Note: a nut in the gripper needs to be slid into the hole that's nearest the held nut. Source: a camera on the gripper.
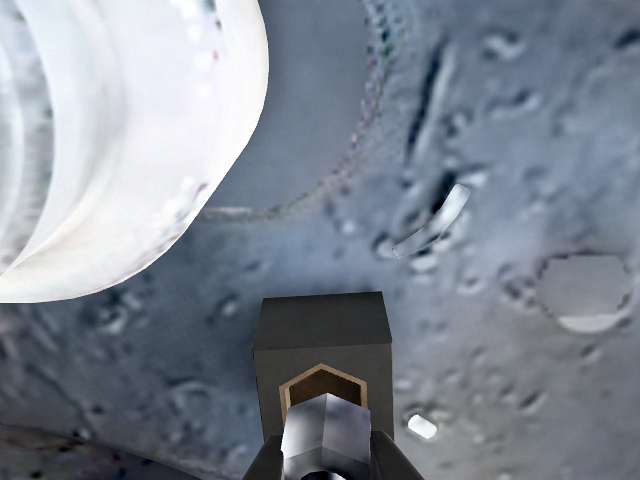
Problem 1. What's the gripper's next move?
Tilt the nut's back end 5° right and 13° towards the camera, pivoting on its leading end. Move the nut 1.1 mm left and 7.9 mm away from the camera. Then push it straight in.
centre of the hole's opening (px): (324, 405)
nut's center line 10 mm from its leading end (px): (325, 473)
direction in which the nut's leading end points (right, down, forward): [0.09, -0.55, 0.83]
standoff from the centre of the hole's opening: 16.3 mm
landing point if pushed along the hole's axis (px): (329, 373)
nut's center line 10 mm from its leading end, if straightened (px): (330, 464)
